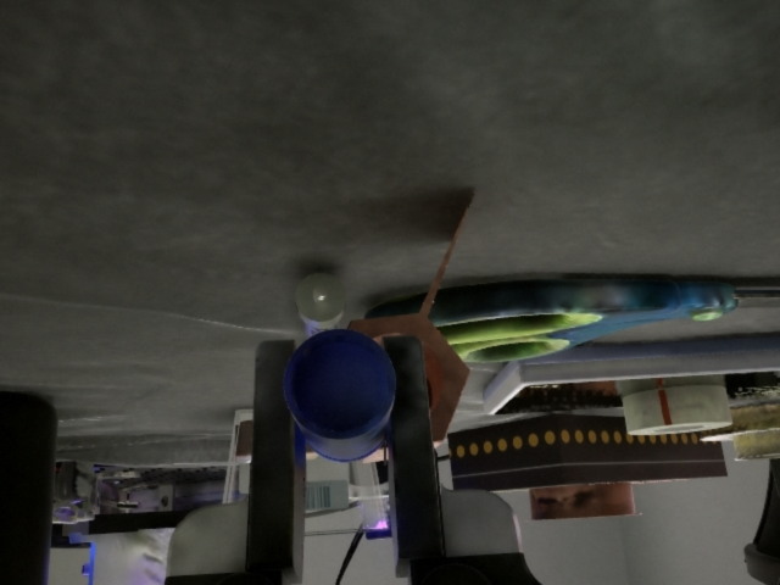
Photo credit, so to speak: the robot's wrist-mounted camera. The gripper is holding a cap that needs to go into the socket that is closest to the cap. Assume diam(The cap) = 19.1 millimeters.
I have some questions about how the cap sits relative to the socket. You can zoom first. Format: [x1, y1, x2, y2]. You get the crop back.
[150, 255, 480, 585]
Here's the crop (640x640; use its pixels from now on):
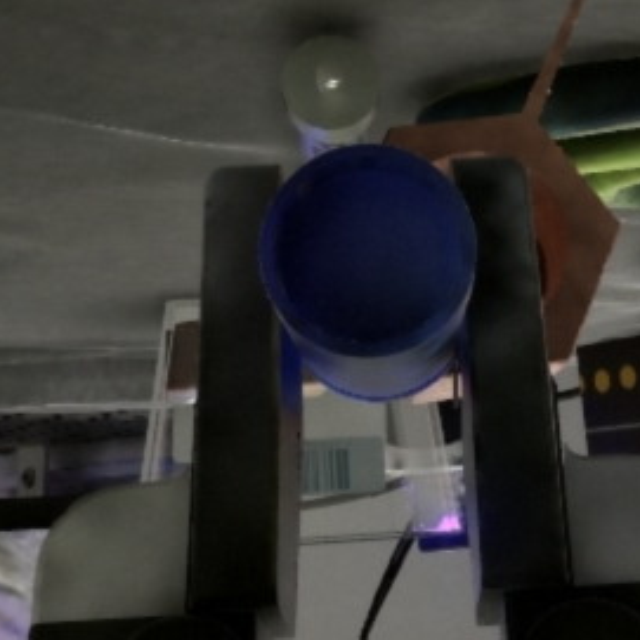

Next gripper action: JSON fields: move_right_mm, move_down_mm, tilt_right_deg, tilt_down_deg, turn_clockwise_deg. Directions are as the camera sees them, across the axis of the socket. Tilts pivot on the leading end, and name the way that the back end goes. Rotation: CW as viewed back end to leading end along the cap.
{"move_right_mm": 10.5, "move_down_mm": -7.8, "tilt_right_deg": 1, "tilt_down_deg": 0, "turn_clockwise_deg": 0}
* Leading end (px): (378, 309)
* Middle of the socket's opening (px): (477, 241)
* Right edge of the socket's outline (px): (569, 242)
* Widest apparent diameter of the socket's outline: 185 px
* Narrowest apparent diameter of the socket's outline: 180 px
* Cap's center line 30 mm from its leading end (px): (371, 257)
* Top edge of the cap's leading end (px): (380, 219)
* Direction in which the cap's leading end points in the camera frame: [-0.04, 0.31, 0.95]

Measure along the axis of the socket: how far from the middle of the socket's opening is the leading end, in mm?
Hard to tell when looking along the axis: probably 0 to 15 mm. A side view would help.
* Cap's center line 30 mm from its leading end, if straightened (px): (378, 260)
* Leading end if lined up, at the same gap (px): (479, 236)
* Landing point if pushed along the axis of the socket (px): (378, 313)
